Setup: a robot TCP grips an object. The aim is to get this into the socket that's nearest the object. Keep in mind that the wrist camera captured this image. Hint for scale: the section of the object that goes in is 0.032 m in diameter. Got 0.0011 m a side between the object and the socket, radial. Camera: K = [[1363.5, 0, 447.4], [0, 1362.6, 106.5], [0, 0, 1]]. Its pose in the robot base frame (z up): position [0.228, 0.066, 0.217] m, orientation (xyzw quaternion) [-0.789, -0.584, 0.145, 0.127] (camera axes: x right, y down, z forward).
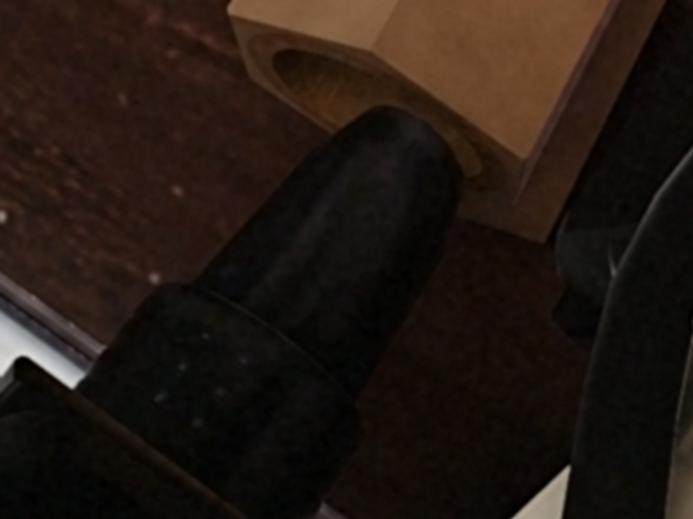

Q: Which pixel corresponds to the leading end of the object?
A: (420, 144)

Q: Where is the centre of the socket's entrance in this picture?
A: (375, 115)

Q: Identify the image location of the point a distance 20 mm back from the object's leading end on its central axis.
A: (335, 261)

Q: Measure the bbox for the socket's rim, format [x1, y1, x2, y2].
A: [272, 49, 481, 177]

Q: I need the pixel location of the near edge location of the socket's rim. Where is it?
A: (390, 84)

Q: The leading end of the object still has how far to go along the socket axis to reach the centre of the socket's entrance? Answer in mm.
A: 4.5 mm

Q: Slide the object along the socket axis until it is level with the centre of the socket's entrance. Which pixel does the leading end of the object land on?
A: (435, 115)

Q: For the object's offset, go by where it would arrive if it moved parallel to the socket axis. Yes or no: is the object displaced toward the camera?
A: Yes

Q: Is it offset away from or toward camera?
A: Toward

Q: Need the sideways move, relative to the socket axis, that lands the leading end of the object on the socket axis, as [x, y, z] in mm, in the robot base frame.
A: [-7.6, -8.0, -12.2]

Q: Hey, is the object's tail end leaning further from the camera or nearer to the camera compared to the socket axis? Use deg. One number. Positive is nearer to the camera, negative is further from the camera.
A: 7

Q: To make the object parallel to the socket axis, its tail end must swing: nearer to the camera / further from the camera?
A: Further

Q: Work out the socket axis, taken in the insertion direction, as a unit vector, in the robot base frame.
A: [-0.73, 0.69, 0.00]

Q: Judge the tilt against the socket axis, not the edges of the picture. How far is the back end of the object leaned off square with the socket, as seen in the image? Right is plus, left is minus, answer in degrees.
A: -7°

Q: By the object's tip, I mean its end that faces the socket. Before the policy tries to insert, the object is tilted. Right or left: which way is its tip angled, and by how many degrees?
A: Right, 7 degrees
